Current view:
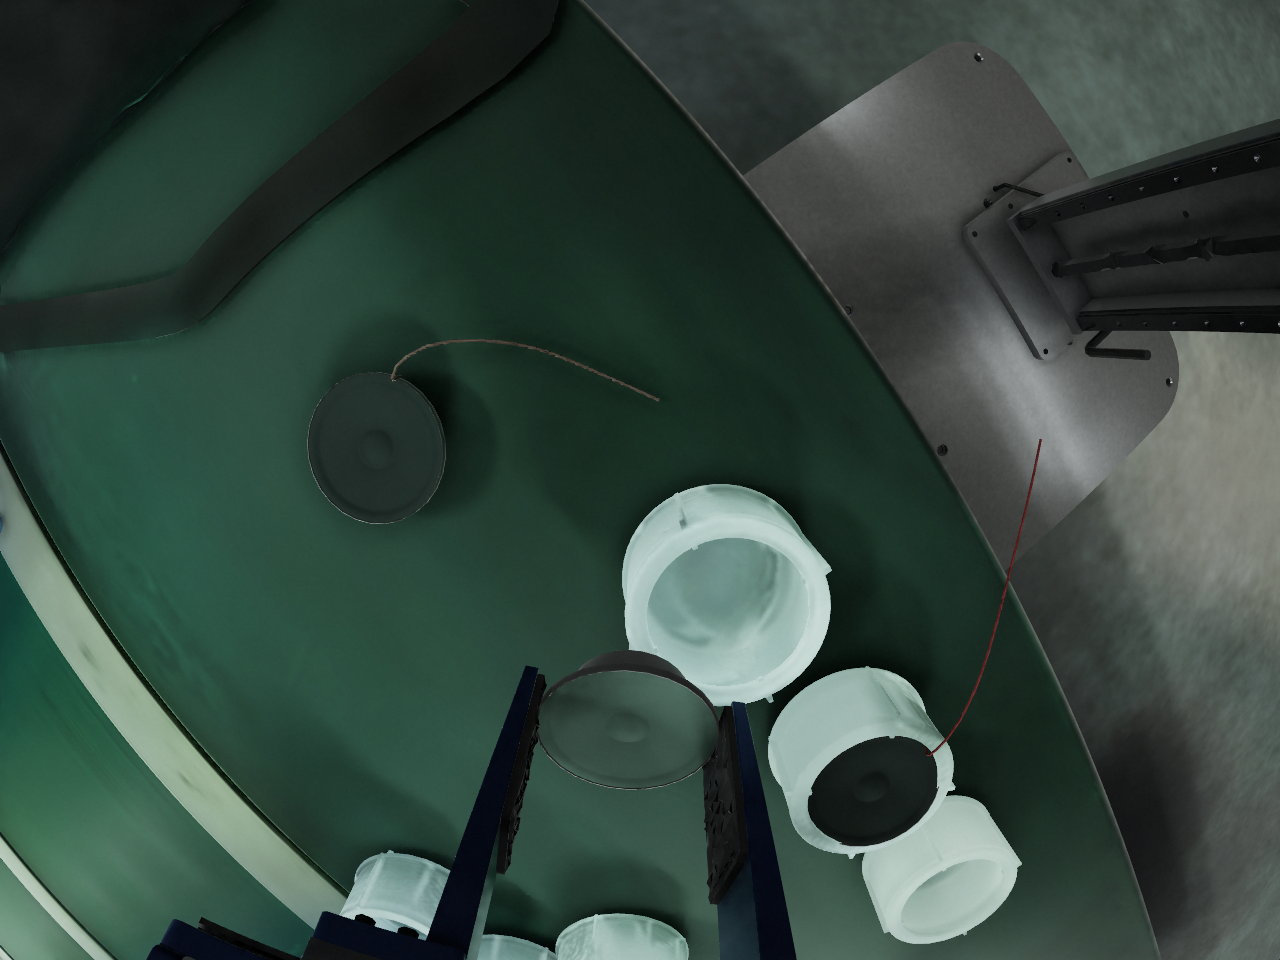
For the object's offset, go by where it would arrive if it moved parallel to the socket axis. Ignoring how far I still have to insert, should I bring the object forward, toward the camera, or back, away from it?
I should bring it forward.
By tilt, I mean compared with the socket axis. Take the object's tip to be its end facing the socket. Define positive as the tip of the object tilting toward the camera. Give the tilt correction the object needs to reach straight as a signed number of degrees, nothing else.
-15
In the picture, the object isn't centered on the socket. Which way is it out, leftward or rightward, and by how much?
Leftward, 32 mm
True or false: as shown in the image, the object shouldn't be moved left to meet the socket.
True
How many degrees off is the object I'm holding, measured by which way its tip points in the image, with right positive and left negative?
3°
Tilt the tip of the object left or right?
Left
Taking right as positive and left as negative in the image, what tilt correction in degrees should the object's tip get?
-3°
